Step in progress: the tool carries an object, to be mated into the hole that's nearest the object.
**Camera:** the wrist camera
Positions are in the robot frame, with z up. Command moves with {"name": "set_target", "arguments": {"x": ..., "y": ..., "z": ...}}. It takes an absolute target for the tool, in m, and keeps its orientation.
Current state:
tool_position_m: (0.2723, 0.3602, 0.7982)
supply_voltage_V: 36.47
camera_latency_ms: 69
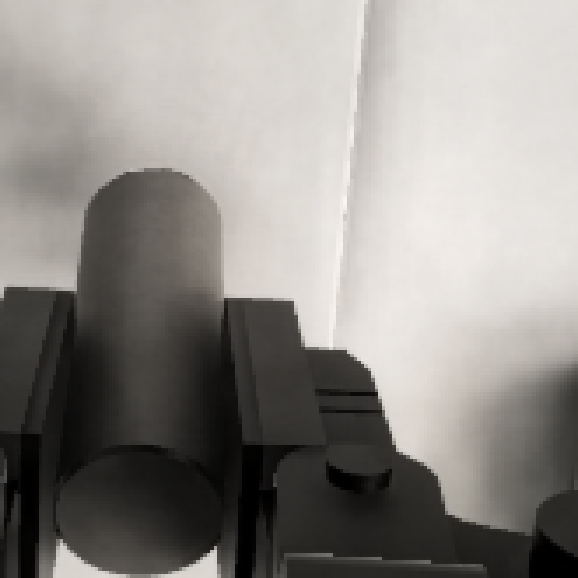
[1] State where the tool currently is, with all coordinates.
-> (0.2723, 0.3602, 0.7982)
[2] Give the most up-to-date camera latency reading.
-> 69 ms
